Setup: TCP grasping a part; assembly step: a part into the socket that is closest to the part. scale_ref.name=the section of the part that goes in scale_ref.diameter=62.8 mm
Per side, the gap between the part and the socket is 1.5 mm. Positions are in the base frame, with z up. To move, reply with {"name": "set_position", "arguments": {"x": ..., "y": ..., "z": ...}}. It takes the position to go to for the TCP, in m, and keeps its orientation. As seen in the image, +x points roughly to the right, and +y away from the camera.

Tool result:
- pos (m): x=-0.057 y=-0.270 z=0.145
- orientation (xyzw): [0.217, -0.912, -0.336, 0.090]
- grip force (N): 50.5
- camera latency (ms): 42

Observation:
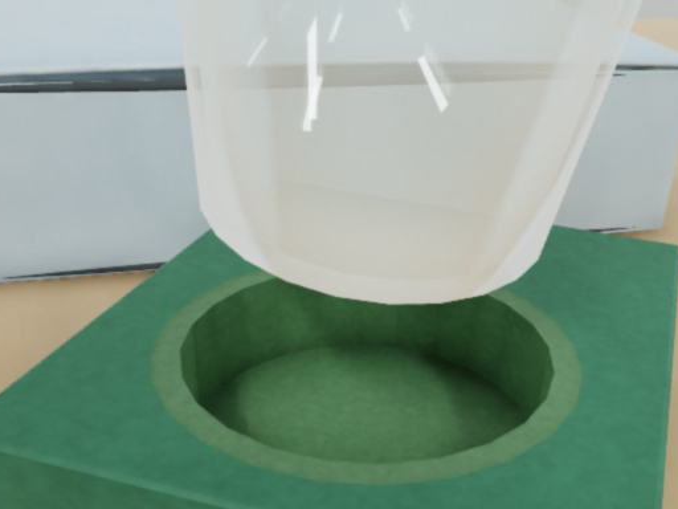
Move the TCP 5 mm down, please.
{"name": "set_position", "arguments": {"x": -0.057, "y": -0.270, "z": 0.140}}

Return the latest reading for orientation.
[0.217, -0.912, -0.336, 0.090]
